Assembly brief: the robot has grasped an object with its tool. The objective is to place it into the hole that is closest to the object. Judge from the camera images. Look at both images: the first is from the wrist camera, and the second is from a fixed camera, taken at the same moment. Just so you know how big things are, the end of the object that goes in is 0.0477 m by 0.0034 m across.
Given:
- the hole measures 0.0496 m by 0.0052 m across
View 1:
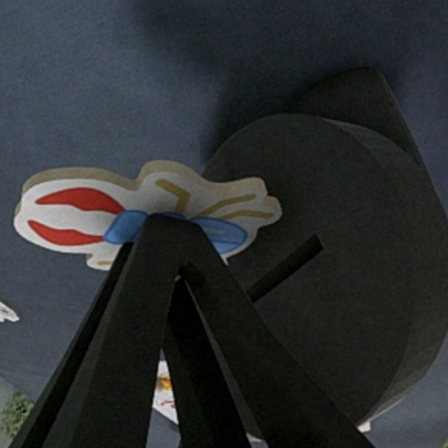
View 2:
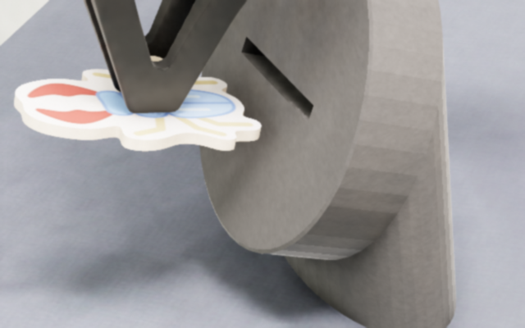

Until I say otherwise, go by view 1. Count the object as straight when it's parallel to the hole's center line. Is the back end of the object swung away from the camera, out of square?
Yes
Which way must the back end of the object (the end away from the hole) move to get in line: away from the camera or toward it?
Toward it
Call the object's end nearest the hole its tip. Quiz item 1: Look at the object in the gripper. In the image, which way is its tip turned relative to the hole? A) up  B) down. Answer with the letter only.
B
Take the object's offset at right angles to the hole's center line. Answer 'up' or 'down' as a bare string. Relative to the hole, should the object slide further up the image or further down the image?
down
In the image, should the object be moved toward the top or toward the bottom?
Bottom
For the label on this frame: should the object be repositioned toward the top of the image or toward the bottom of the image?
Bottom
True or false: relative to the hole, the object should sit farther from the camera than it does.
False
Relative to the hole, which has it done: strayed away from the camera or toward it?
away
